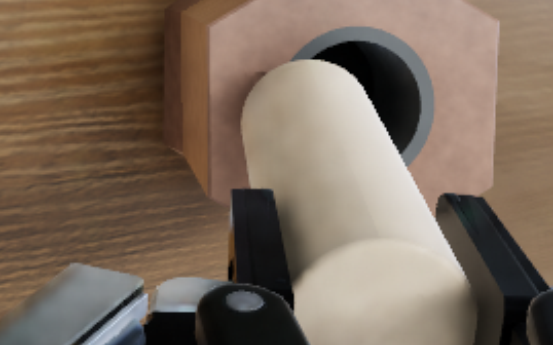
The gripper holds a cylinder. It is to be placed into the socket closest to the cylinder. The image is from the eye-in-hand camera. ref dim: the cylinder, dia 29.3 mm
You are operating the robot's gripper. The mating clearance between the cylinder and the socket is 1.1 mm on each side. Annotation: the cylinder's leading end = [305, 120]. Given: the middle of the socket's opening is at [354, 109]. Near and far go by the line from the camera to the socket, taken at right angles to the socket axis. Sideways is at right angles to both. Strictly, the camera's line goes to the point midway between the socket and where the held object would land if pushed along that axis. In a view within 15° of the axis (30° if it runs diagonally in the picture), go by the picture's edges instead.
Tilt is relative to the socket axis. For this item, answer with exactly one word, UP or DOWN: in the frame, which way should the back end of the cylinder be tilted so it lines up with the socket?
UP
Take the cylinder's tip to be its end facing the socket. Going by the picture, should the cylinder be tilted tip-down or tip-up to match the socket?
tip-down
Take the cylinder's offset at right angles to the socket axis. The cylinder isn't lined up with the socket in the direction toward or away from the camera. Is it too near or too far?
Too near
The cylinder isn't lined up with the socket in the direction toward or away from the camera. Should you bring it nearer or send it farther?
Farther
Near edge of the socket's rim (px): [298, 74]
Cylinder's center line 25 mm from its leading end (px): [320, 162]
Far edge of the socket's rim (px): [409, 143]
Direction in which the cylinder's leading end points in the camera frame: [-0.02, -0.35, 0.94]
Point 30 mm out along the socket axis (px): [395, 130]
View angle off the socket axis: 18°
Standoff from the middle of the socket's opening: 0.4 cm
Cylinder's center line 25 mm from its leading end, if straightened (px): [333, 140]
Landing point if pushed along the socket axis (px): [301, 117]
